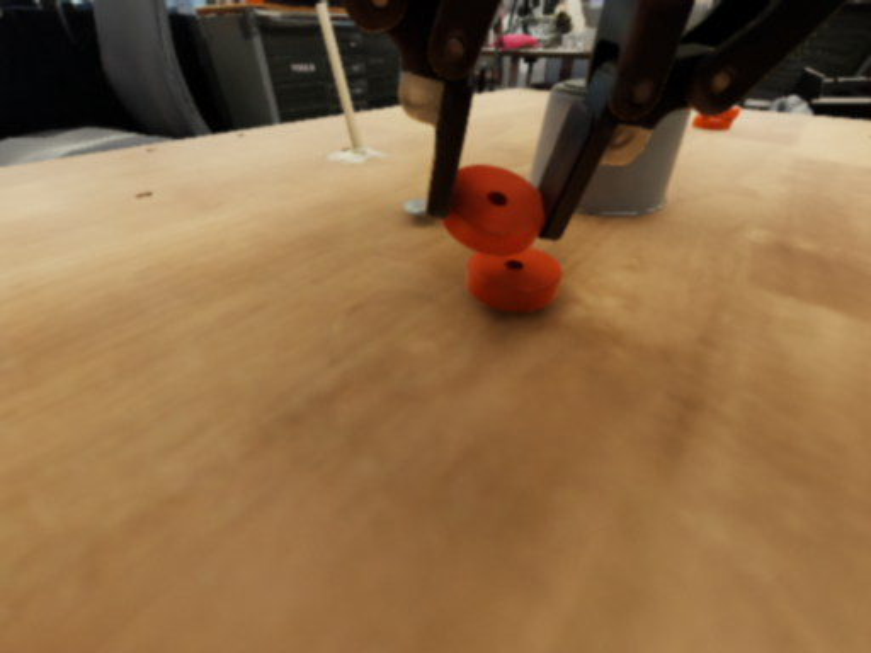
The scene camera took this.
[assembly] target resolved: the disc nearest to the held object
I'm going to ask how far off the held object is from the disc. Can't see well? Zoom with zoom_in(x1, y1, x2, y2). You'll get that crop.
zoom_in(320, 120, 610, 410)
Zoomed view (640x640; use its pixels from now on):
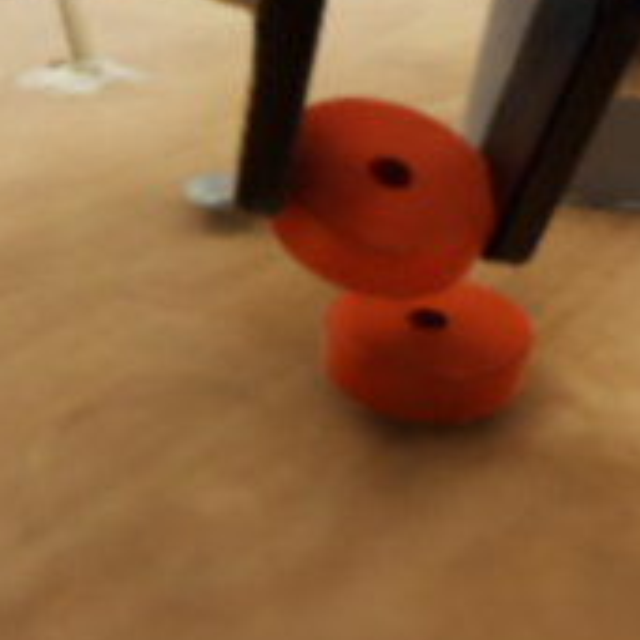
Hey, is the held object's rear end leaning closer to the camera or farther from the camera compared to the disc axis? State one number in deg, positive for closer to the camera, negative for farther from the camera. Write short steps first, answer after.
If it were straight, the held object would be seen about 68° from end-on
It's seen about 52° from end-on
Its rear end leans 68 - 52 = 16° closer to the camera, so its lower end points farther from the camera
So: 16
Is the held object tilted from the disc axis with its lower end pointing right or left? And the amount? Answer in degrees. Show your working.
Lower end at [370, 220]
10 mm back along its center line: [390, 170]
If it were straight, that would be at [376, 158]
The difference has a component of 15.8 px right
At about 6.51 px/mm, that's 15.8 / 6.51 = 2.4 mm
Its rear end leans asin(2.4 / 10) = 14° that way, so its lower end points left
So: left, 14°
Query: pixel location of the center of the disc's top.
[427, 318]
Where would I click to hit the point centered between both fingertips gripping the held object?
[374, 217]
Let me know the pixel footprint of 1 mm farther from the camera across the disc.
2.8
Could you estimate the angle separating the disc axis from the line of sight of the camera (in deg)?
61°
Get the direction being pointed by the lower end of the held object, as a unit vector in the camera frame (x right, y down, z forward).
[-0.19, 0.52, 0.83]
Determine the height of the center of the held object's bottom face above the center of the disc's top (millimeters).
17.5 mm
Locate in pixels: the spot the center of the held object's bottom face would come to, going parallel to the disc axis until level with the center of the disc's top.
[360, 315]
